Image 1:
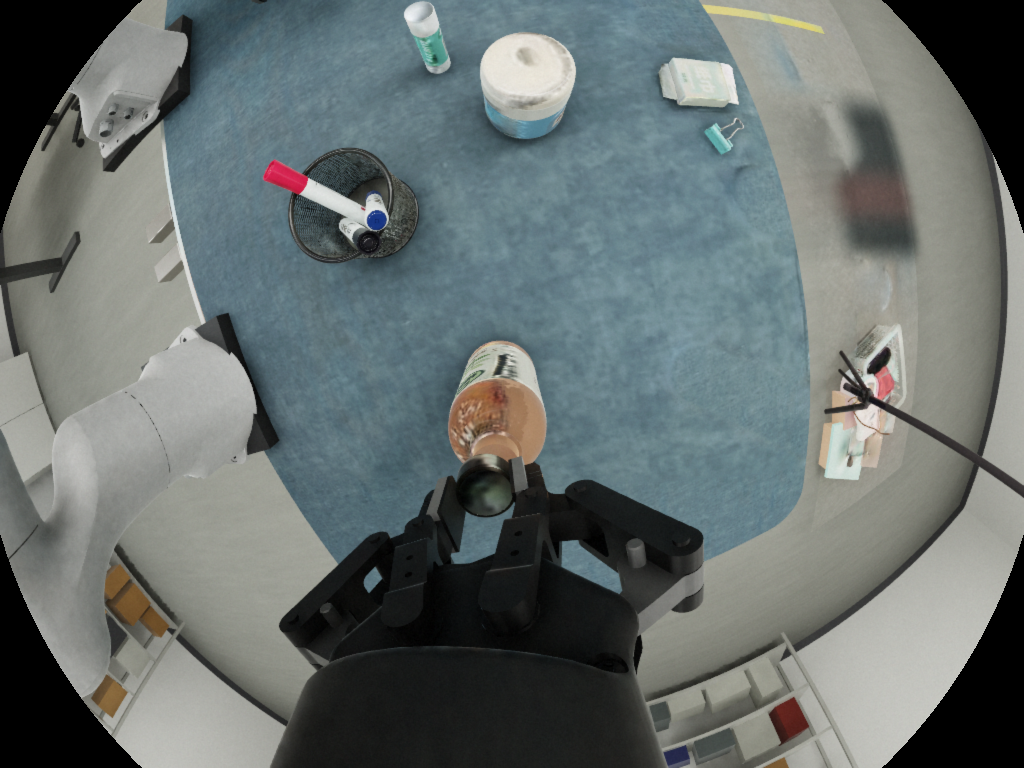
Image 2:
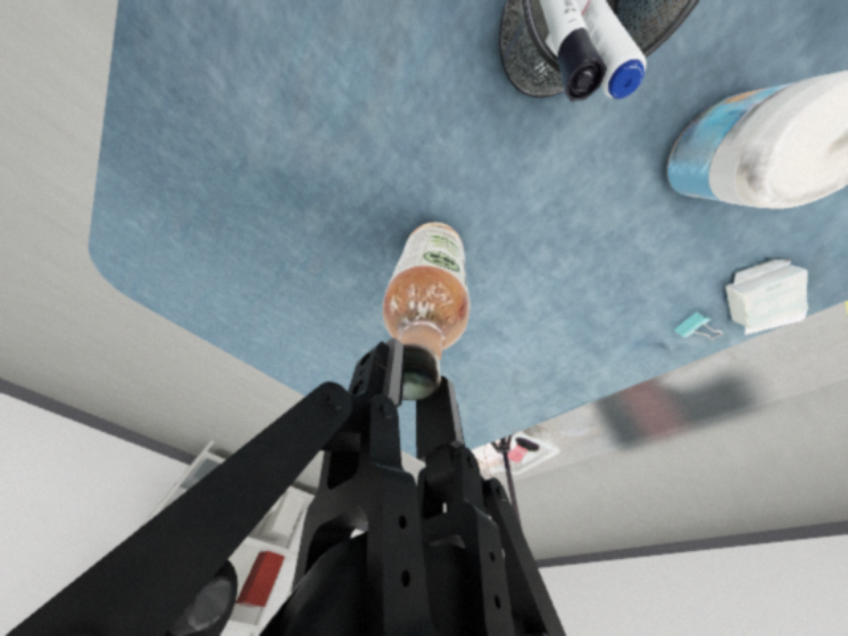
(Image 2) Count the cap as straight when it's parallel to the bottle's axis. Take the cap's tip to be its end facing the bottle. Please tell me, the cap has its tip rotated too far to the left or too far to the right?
Too far to the left.
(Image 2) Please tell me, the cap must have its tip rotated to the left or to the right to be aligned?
To the right.
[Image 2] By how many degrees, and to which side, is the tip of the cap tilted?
4.4° to the left
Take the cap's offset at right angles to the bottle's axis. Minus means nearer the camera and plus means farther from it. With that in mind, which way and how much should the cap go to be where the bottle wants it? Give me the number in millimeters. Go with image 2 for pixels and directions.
+3 mm
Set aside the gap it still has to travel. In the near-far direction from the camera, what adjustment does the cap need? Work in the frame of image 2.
Move it farther from the camera.
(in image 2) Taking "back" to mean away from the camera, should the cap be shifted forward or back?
back
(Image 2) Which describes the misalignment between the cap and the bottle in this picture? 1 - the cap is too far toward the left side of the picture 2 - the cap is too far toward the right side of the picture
1
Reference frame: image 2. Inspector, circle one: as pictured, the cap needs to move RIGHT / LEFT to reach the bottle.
Right
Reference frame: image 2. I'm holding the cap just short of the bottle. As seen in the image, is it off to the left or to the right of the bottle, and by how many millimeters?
To the left, 3 mm
